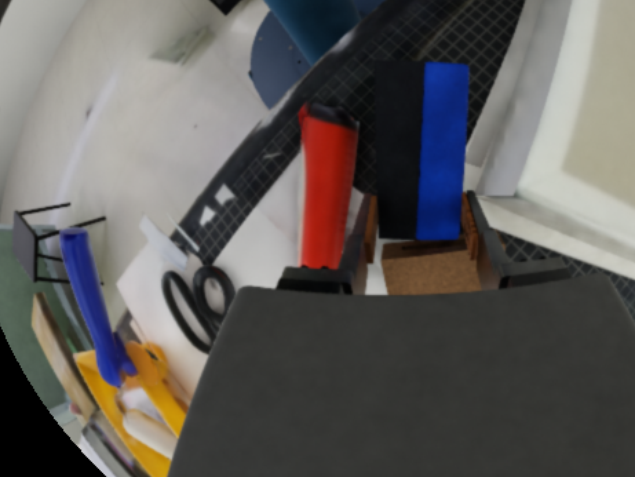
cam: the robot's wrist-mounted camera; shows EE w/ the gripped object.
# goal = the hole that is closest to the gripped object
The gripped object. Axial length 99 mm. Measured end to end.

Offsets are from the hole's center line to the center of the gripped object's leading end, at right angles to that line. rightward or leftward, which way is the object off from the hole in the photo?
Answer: leftward
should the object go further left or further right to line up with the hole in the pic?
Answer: further right
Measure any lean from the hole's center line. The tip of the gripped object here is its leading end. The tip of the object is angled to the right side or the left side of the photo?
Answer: It is angled to the left side.
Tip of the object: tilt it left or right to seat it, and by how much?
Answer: Right by 9°
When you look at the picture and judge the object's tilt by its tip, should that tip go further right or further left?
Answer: The tip should go further right.
